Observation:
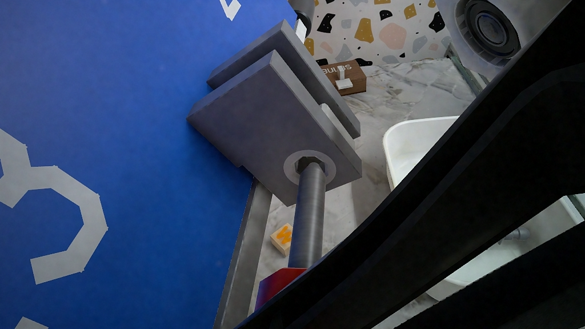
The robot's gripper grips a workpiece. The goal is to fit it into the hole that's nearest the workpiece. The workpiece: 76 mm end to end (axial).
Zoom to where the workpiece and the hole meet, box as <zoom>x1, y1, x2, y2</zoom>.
<zoom>220, 70, 420, 270</zoom>
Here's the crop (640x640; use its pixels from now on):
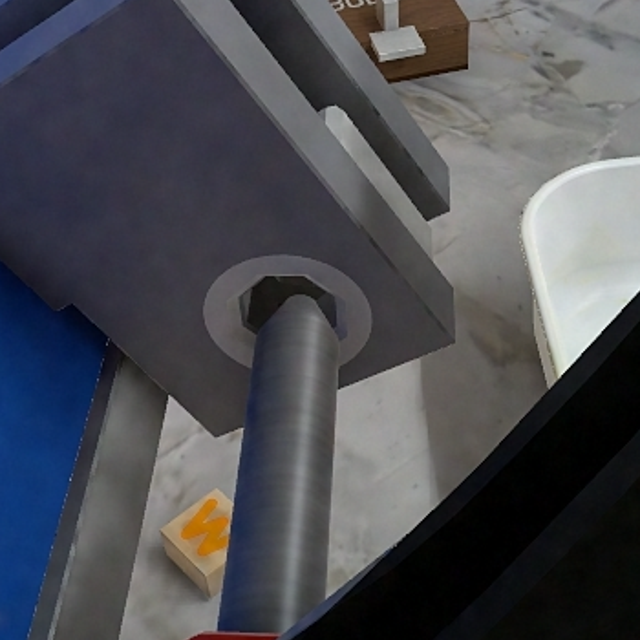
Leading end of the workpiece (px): [301, 304]
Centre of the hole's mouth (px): [286, 318]
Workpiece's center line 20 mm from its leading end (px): [283, 487]
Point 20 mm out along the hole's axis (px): [267, 487]
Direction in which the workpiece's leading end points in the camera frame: [0.11, -0.67, 0.74]
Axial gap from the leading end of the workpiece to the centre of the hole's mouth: 6.2 mm
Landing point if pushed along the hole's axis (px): [305, 257]
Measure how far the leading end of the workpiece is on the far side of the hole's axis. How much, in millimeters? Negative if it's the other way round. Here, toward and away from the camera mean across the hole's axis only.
-7.9
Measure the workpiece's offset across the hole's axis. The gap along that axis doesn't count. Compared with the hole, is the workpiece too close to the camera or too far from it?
Too close
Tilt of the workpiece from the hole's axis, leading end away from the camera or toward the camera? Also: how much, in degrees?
Away, 1 degree
